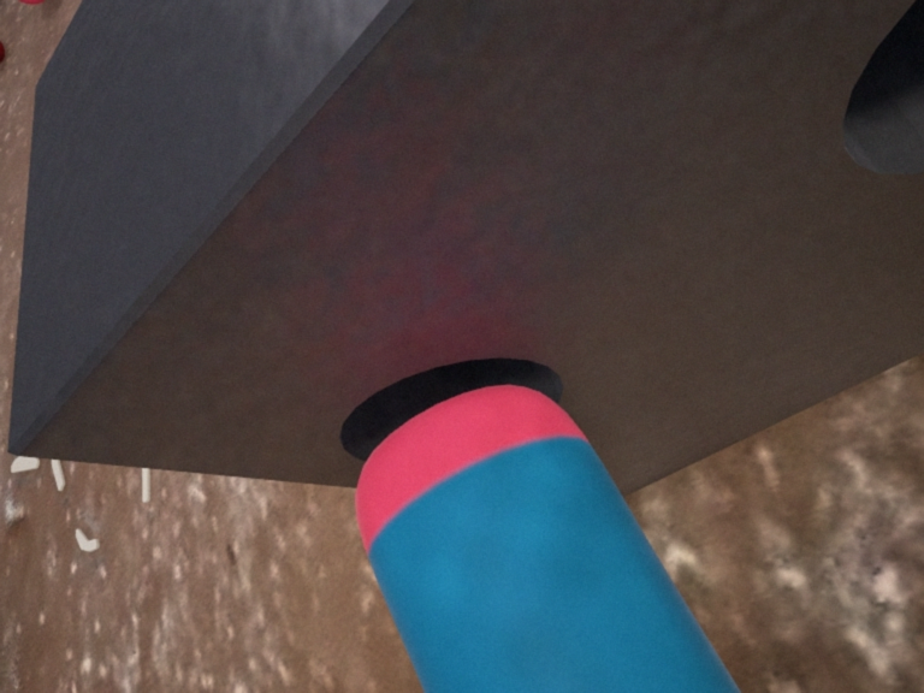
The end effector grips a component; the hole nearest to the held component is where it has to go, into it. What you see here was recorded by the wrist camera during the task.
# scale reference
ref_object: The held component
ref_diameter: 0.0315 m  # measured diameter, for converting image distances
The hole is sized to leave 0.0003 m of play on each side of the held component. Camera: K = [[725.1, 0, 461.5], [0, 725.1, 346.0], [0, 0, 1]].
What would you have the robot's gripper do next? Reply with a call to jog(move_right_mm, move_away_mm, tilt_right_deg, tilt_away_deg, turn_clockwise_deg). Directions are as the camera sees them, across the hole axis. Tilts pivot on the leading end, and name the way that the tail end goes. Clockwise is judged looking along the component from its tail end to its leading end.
jog(1.3, 3.4, -12, 2, 0)
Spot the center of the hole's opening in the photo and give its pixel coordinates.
[453, 418]
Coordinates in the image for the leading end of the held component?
[449, 440]
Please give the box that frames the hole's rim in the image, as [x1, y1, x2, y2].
[339, 357, 563, 466]
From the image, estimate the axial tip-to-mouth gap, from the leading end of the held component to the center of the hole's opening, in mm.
4.5 mm
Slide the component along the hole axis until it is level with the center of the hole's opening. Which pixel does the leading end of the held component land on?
[442, 410]
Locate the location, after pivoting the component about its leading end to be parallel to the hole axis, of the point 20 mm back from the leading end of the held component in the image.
[487, 588]
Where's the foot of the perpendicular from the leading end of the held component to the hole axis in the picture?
[461, 446]
